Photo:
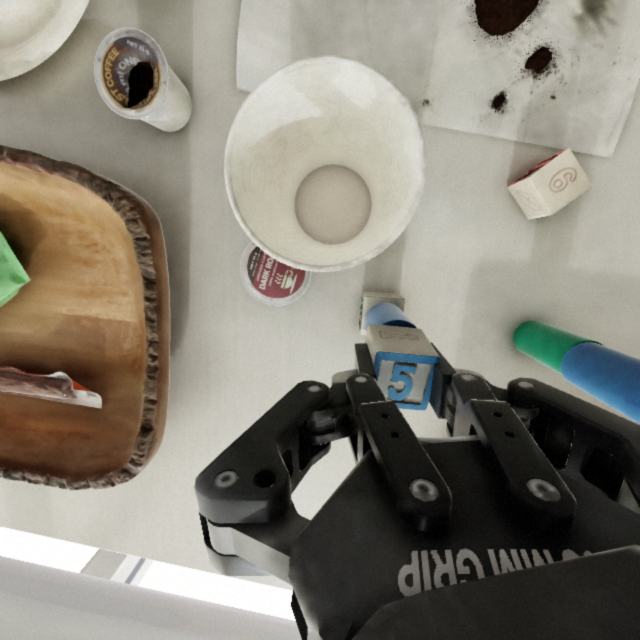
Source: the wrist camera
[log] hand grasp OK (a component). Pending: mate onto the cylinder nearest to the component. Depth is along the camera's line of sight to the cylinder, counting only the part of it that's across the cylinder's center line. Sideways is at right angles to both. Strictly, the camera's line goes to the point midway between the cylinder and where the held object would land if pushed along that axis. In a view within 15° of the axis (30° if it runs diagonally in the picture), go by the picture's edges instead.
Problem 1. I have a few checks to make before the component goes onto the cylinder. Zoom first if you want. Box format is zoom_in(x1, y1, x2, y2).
zoom_in(320, 280, 440, 400)
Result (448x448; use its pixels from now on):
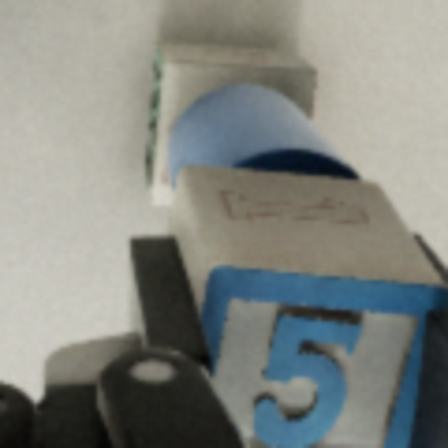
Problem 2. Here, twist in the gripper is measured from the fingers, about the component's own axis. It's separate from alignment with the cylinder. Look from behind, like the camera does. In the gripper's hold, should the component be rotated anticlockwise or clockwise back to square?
It should be rotated anticlockwise by 7 degrees.
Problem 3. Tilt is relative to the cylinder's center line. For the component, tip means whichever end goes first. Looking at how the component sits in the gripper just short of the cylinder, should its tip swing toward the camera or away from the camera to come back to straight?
Its tip should swing 11° away from the camera.
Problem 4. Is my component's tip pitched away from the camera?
No.
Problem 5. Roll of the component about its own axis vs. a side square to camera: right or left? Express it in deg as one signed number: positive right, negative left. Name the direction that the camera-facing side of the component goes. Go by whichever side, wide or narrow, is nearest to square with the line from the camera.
+29
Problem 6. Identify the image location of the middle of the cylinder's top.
(287, 244)
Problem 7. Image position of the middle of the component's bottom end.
(262, 265)
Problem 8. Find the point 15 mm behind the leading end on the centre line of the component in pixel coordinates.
(283, 318)
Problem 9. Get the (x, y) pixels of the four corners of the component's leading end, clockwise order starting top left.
(179, 162), (384, 182), (340, 360), (149, 342)
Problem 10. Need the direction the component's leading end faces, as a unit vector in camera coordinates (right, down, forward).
[0.02, -0.38, 0.92]
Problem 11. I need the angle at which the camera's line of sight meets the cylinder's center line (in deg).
19
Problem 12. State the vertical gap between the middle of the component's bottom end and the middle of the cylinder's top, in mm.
5.2
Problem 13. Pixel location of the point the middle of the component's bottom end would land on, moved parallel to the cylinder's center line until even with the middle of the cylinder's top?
(258, 254)
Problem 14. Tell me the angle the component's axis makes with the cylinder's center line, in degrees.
11
